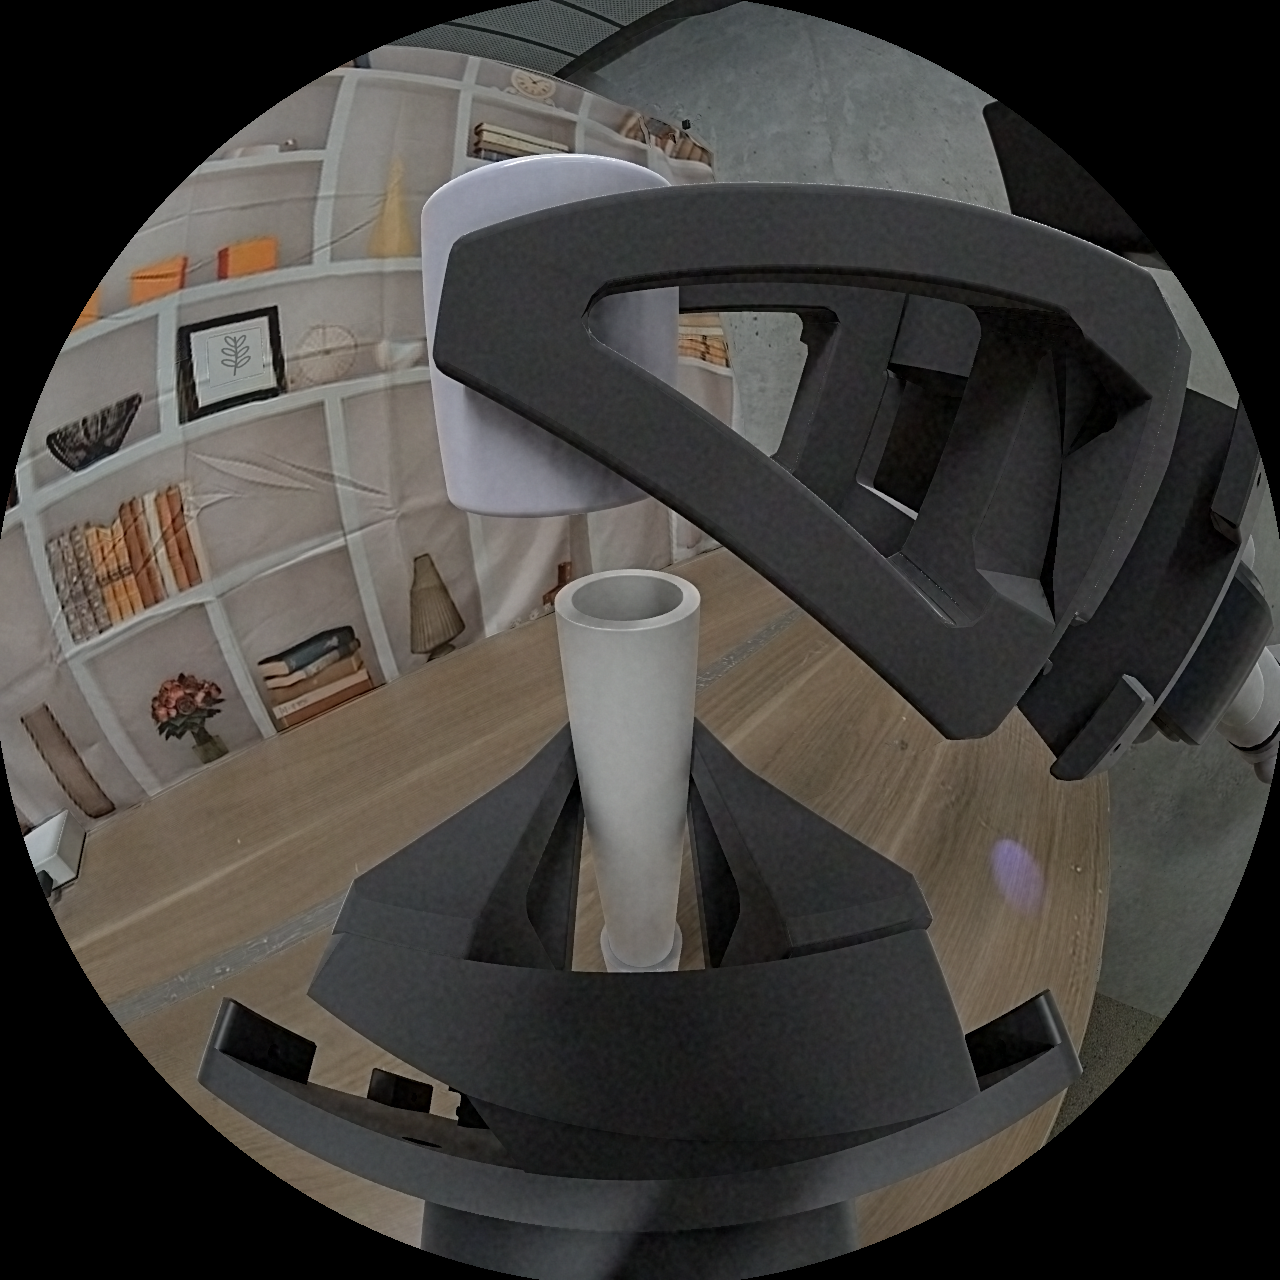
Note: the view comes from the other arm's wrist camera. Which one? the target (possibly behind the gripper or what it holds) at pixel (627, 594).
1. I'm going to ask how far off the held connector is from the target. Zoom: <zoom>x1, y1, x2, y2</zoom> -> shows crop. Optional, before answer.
<zoom>290, 50, 970, 730</zoom>
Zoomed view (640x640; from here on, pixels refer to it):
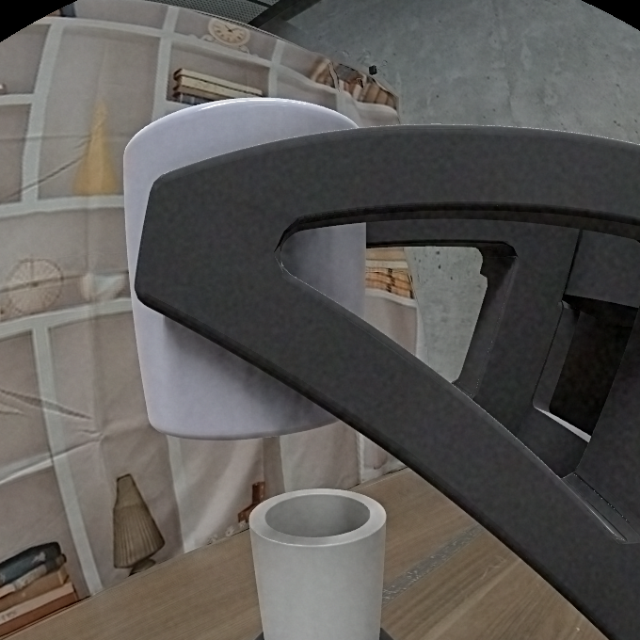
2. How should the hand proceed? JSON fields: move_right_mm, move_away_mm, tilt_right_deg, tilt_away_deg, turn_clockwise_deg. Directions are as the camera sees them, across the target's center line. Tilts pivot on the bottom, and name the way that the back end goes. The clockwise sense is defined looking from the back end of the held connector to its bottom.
{"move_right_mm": 9.4, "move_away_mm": 6.1, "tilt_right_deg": 0, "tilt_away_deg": 6, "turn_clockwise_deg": 0}
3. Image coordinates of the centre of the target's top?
(317, 512)
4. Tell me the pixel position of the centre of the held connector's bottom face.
(255, 405)
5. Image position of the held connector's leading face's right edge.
(361, 400)
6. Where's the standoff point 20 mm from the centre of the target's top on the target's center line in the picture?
(313, 406)
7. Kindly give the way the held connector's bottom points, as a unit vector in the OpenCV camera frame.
[0.01, 0.81, 0.59]
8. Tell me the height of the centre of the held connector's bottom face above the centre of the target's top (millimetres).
21.9 mm
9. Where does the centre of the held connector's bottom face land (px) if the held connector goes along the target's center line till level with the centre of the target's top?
(266, 530)
